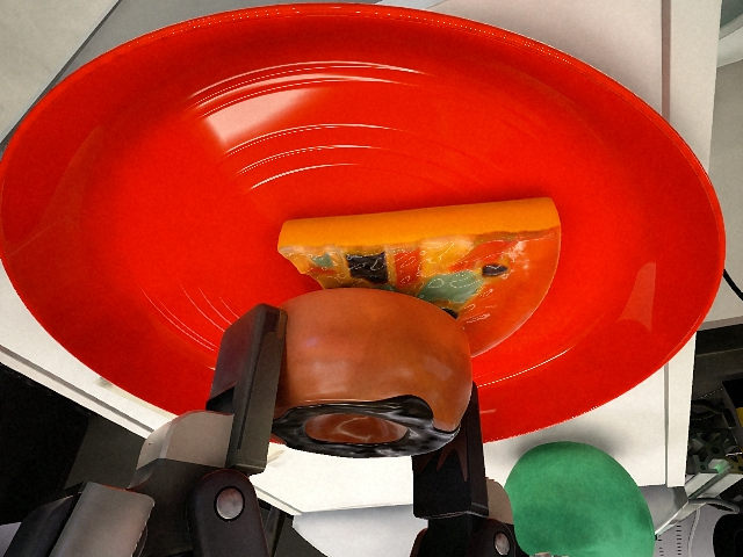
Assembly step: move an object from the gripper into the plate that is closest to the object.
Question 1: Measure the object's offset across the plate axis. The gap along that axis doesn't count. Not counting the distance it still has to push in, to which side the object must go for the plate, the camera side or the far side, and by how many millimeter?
To the far side, 1.9 mm.

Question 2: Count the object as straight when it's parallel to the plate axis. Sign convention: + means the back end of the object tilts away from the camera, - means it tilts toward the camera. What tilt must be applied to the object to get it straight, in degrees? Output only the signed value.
-6

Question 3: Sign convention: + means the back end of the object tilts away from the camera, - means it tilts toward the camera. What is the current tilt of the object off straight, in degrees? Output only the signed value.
+6

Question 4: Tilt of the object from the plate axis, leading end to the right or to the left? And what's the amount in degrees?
1° left

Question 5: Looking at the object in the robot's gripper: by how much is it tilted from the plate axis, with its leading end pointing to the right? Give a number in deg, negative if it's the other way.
-1
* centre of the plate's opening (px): x=358, y=334
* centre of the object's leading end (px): x=359, y=342
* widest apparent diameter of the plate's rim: 705 px
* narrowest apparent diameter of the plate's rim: 429 px
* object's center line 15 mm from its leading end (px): x=356, y=394
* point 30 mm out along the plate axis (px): x=351, y=435
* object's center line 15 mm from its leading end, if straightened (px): x=355, y=391
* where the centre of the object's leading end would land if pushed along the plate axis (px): x=360, y=330
